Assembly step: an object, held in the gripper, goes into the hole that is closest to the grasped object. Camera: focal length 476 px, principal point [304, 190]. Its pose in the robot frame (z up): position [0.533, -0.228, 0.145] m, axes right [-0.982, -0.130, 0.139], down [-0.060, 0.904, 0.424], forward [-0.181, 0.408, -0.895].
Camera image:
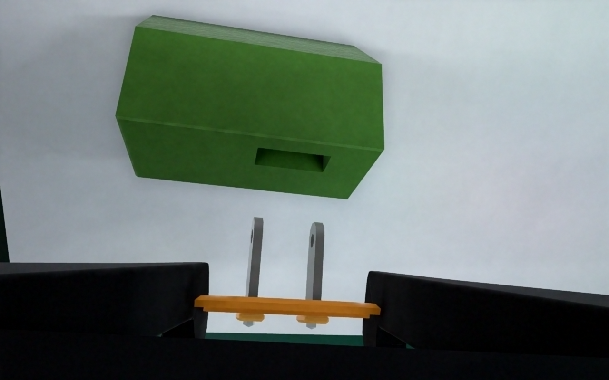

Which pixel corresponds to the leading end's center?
[287, 220]
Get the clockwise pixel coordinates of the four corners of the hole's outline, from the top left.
[257, 147], [331, 156], [323, 172], [254, 164]
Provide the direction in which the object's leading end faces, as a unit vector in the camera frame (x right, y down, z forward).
[0.04, -0.97, 0.25]
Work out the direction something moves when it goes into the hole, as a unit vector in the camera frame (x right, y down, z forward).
[0.04, -0.92, 0.39]
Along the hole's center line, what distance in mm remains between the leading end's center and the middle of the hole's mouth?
19 mm
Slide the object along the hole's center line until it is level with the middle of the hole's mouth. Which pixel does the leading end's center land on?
[292, 139]
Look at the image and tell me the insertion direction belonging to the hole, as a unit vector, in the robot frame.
[-0.05, -0.68, -0.73]
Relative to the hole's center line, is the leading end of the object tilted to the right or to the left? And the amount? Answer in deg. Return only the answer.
0°
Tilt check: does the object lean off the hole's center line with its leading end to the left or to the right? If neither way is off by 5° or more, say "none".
none
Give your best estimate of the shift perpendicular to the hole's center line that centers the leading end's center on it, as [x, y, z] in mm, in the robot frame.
[-1.6, 7.5, -6.8]
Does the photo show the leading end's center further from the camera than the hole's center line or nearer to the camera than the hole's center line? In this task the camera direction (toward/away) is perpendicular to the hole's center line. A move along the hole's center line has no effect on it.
nearer
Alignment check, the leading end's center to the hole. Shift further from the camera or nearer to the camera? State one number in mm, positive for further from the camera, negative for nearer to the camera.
10
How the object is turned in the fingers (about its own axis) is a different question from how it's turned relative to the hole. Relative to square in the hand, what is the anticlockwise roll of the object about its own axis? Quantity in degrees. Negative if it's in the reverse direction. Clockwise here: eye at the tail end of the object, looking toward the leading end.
-10
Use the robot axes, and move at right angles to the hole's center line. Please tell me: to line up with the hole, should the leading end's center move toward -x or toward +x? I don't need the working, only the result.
-x
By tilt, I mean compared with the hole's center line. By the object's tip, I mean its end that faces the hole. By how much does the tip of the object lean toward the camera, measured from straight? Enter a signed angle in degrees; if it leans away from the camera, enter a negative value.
8°
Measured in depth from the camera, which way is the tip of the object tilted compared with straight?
Toward the camera
